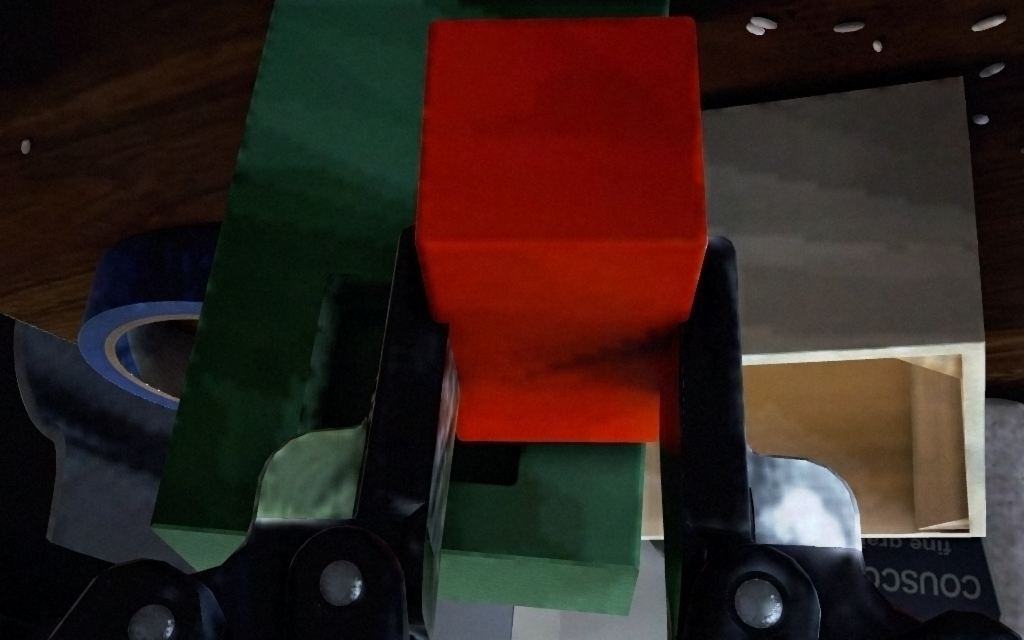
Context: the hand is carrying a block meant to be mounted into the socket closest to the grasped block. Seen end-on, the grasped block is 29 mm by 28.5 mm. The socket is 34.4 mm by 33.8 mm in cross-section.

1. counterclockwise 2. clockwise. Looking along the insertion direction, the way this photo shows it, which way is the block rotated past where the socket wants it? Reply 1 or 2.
1
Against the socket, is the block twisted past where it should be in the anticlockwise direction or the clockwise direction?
anticlockwise
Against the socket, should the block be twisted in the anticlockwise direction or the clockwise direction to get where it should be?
clockwise
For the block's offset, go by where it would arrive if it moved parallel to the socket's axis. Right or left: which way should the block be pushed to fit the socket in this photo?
It should be pushed to the left.
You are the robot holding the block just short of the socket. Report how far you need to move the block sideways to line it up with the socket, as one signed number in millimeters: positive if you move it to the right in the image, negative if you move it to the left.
-21.5 mm
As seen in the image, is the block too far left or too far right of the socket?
Too far right
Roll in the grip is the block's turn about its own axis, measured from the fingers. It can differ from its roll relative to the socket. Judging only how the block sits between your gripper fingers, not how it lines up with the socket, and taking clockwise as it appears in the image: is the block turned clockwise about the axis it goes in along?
No
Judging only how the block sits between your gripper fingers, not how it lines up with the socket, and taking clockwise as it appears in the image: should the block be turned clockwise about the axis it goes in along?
Yes
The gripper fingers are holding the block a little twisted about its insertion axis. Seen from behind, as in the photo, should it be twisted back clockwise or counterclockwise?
Clockwise
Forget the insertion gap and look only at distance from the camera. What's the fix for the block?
Move it away from the camera.
